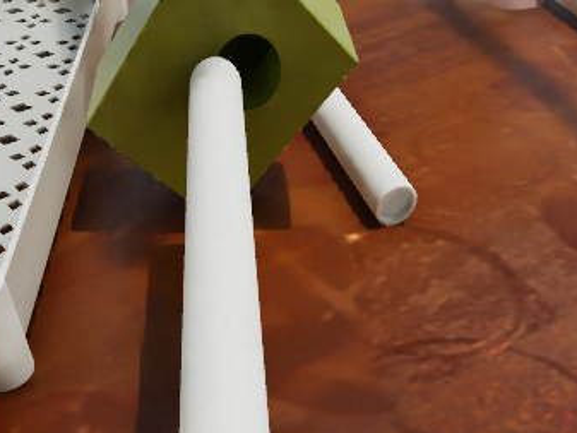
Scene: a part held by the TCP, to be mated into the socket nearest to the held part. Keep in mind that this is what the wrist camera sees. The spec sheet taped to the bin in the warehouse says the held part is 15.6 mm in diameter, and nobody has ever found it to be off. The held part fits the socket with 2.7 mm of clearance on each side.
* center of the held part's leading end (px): (215, 86)
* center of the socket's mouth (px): (247, 73)
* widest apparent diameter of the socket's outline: 76 px
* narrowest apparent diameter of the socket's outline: 67 px
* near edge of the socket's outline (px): (245, 33)
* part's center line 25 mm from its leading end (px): (216, 125)
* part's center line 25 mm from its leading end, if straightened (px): (217, 126)
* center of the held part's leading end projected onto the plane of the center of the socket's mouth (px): (215, 74)
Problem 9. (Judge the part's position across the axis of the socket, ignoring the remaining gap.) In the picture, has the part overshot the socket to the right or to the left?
It has overshot to the left.
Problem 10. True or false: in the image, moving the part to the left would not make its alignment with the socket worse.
False
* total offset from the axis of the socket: 10.1 mm
